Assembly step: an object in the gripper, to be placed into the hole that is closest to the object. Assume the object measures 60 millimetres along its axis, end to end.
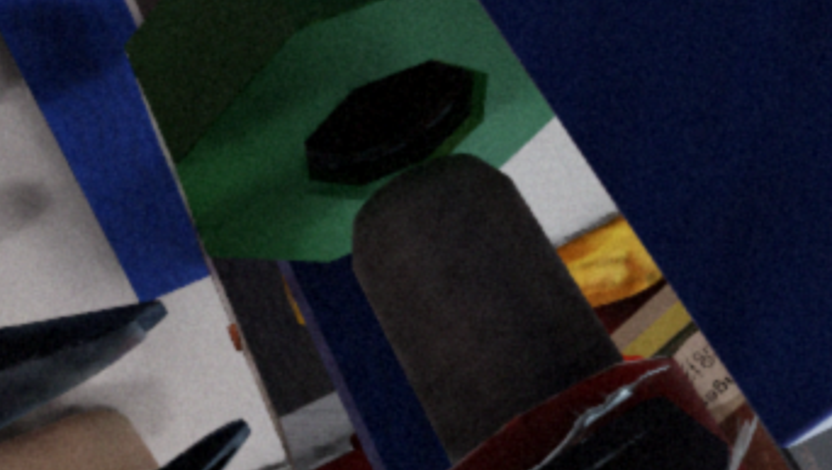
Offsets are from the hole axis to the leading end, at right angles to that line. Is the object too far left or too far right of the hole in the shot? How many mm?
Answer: Left, 1.9 mm

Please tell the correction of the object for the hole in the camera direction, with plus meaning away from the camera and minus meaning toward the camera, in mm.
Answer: +2.4 mm

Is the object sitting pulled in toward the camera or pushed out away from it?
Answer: Pulled in toward the camera, 2.4 mm.

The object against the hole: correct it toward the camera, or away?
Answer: away
